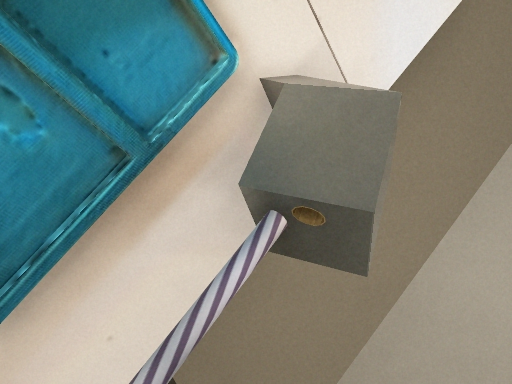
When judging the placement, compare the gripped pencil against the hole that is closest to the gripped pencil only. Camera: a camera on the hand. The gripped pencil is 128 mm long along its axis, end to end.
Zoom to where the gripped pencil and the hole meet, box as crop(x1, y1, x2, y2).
crop(210, 180, 360, 330)
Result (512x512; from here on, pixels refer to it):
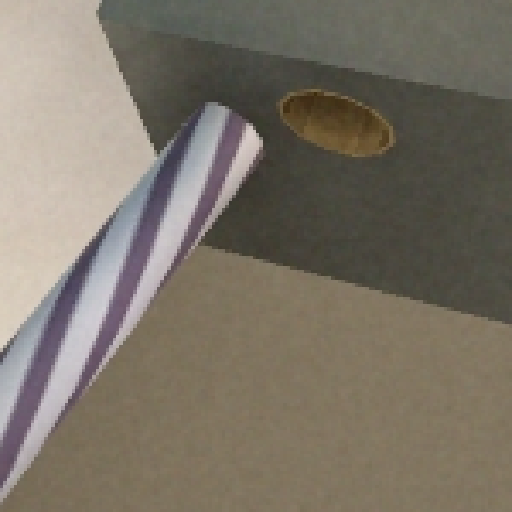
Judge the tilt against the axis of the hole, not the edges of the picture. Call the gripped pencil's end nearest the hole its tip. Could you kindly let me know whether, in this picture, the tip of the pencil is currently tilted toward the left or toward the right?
The tip is tilted toward the right.
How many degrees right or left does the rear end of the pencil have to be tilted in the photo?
15° right.
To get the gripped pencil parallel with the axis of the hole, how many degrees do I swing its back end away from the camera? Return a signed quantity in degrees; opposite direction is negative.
+2
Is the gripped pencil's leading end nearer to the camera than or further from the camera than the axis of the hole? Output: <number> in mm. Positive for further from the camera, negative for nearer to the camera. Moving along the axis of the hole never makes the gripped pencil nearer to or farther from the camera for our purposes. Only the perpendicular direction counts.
+2.6
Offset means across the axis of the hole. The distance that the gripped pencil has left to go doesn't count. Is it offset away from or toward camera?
Away
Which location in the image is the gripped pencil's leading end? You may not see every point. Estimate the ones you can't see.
(232, 129)
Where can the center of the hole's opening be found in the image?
(335, 123)
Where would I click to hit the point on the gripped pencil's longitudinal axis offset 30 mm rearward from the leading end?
(23, 395)
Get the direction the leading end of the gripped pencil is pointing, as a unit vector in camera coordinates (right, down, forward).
[0.58, -0.68, 0.45]
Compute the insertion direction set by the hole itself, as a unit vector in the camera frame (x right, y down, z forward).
[0.35, -0.81, 0.47]
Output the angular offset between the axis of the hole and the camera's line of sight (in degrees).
62 degrees
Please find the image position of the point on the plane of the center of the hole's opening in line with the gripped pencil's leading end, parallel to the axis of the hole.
(241, 104)
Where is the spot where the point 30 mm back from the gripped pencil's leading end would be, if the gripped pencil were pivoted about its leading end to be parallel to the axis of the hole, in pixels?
(111, 448)
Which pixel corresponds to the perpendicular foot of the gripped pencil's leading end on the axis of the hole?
(326, 150)
